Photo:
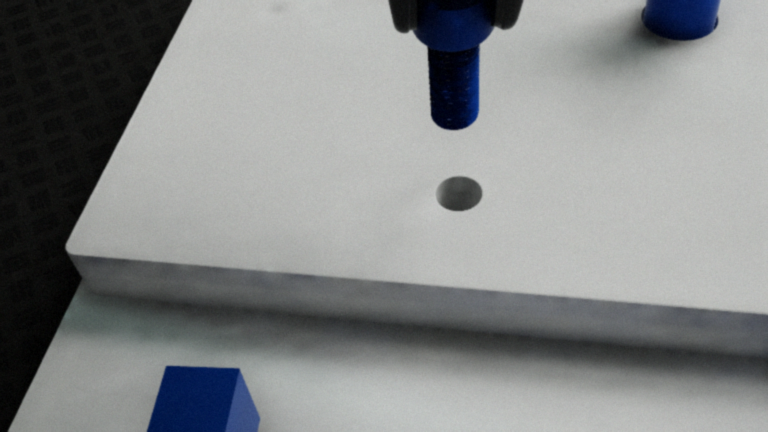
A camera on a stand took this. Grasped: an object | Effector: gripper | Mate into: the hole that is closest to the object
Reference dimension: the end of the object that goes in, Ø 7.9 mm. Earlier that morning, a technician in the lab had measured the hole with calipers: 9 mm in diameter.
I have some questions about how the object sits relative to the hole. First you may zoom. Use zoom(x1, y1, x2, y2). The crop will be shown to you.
zoom(190, 0, 550, 360)
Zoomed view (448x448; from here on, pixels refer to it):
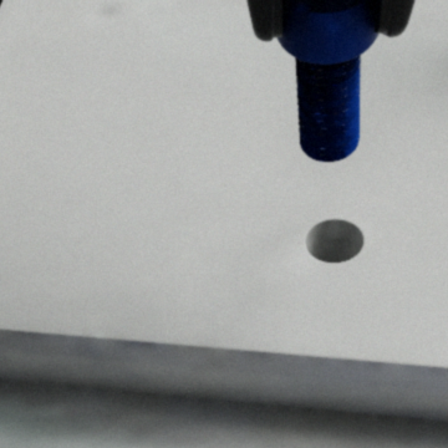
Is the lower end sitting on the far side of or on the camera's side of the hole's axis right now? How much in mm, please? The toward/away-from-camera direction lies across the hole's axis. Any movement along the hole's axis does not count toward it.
Camera's side, 6.7 mm
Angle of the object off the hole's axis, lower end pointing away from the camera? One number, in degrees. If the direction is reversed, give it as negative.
5.3
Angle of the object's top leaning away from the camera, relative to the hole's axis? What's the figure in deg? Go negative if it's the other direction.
-5.3
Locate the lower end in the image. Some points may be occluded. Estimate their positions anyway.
(329, 142)
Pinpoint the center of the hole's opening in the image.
(334, 240)
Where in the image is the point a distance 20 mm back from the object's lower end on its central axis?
(327, 28)
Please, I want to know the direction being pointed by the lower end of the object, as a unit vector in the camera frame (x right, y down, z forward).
[0.08, 0.58, 0.81]
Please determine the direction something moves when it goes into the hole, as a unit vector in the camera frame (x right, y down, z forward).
[0.09, 0.65, 0.76]
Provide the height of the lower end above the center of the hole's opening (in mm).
27.0 mm
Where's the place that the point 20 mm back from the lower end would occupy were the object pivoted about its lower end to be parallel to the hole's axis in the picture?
(325, 18)
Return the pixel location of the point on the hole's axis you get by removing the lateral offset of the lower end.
(330, 109)
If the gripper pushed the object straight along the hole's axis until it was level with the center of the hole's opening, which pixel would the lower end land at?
(333, 272)
